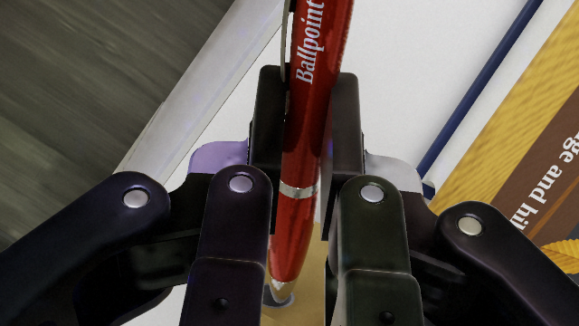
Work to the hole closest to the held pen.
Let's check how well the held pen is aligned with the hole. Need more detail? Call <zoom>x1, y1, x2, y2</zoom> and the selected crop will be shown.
<zoom>170, 116, 380, 326</zoom>
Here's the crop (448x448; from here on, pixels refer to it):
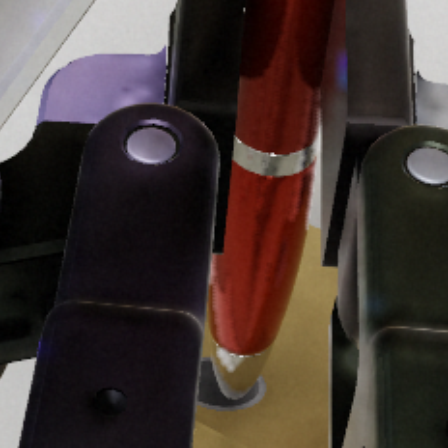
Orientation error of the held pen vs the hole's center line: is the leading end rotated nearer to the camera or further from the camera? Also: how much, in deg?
Further, 20°
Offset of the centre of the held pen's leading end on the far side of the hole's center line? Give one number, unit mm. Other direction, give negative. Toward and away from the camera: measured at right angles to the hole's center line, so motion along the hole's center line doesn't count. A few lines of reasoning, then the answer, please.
Leading end at (233, 390), hole at (219, 382)
Gap along the axis ≈ 1.3 mm
Pushed straight in, it lands at (232, 397)
Its miss has a component of 12.7 px nearer to the camera
Scale that way ≈ 3.72 px/mm
Offset = 12.7 / 3.72 = 3.4 mm
Answer: -3.4
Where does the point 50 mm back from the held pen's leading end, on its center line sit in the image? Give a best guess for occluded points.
(268, 159)
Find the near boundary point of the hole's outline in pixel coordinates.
(216, 406)
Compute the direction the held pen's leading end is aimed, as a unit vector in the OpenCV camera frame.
[-0.10, 0.73, 0.67]
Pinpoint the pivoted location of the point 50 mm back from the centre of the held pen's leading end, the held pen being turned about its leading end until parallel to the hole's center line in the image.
(275, 89)
